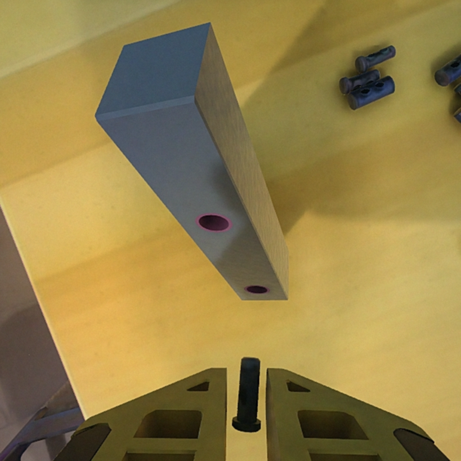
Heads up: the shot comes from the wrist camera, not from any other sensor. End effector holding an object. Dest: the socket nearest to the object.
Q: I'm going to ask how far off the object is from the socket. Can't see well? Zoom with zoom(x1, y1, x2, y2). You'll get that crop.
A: zoom(120, 231, 350, 461)
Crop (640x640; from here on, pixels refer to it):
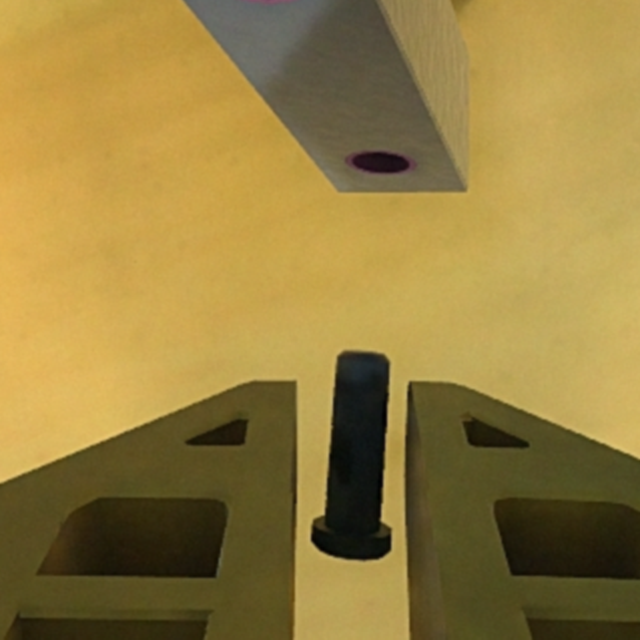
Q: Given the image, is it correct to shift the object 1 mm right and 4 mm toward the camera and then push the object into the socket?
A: Not yet. That move goes the wrong way. Swing the object's tail end 14° toward the camera, pivoting on its leading end. Shift the object 1 mm right and 4 mm away from the camera. Then slide it straight in.
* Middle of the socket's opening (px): x=380, y=163
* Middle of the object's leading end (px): x=364, y=352
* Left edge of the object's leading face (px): x=336, y=349
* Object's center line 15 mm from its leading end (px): x=352, y=527
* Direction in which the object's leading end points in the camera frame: [0.09, -0.96, 0.26]
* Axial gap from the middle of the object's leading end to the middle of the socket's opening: 21 mm
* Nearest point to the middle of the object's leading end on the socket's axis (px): x=369, y=360
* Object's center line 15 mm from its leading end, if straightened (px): x=352, y=533
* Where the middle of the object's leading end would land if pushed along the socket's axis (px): x=376, y=148
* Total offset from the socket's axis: 4 mm
